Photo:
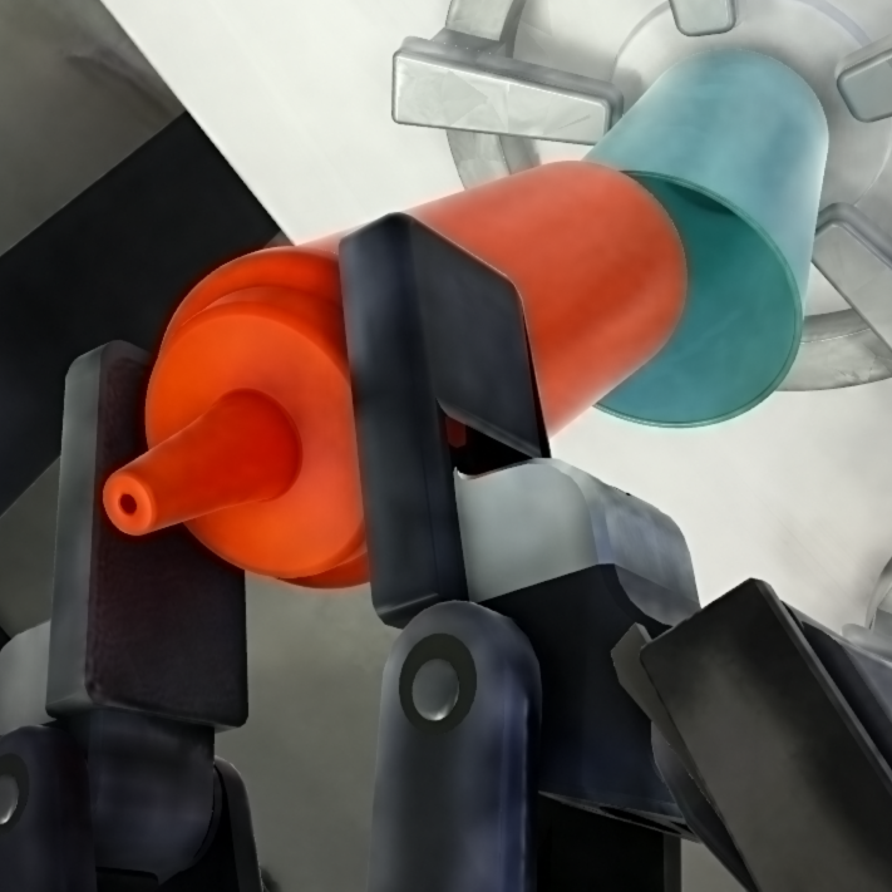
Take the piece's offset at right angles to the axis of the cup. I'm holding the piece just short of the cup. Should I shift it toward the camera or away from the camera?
I should shift it away from the camera.

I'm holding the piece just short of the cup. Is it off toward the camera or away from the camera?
It's off toward the camera.

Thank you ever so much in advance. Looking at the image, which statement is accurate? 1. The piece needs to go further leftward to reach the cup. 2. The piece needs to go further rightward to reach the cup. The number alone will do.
2

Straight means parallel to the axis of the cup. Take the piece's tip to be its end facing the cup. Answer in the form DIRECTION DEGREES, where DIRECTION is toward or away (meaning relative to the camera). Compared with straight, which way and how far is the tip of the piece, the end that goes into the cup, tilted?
away 17

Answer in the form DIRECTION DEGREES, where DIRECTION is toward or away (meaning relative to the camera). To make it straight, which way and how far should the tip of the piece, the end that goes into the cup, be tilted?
toward 17

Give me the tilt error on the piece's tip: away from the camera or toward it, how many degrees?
Away from the camera, 17°

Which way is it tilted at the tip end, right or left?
right
